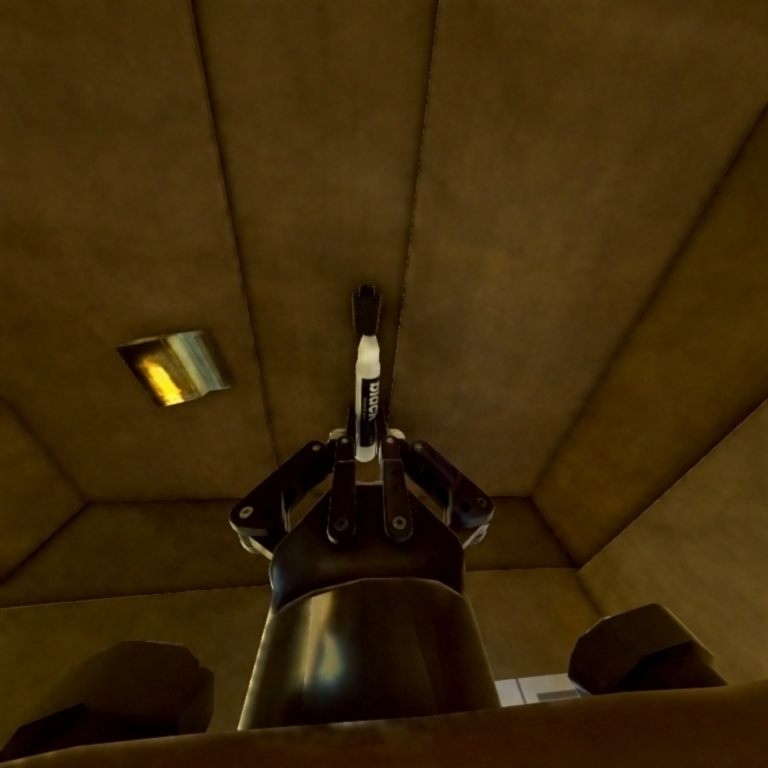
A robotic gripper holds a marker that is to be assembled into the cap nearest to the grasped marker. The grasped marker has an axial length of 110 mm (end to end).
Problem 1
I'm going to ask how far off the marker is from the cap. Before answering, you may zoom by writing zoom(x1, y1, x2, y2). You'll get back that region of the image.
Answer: zoom(320, 320, 420, 420)
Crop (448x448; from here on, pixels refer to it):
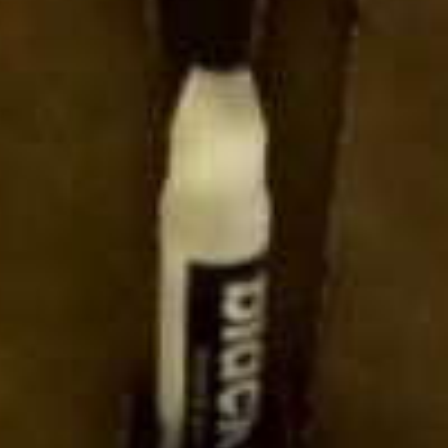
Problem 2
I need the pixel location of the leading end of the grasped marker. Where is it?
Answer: [221, 66]
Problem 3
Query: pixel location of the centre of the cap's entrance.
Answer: [203, 50]
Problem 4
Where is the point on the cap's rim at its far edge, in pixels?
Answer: [204, 36]
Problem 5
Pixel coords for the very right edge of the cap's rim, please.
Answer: [253, 53]
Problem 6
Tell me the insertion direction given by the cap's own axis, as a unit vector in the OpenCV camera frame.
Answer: [0.08, -0.88, -0.48]
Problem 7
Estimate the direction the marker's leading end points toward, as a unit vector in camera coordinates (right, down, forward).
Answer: [0.07, -0.87, -0.48]
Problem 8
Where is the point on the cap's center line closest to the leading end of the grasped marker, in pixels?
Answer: [203, 66]
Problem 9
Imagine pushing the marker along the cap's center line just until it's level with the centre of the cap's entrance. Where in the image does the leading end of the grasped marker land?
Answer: [221, 50]
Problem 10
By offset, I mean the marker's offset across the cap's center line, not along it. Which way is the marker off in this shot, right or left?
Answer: It's off to the right.
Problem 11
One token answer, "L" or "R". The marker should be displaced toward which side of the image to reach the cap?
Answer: L
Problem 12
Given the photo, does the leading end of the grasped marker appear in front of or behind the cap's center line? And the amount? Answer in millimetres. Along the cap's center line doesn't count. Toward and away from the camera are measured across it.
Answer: Unclear from this view: probably between 5.0 mm in front and 5.0 mm behind. A closer look or another angle would help.
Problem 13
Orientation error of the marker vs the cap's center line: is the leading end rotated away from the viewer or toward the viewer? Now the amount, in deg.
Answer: 0°
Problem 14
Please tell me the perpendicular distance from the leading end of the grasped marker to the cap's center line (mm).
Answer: 2.7 mm
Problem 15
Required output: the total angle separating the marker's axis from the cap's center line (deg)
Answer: 1°
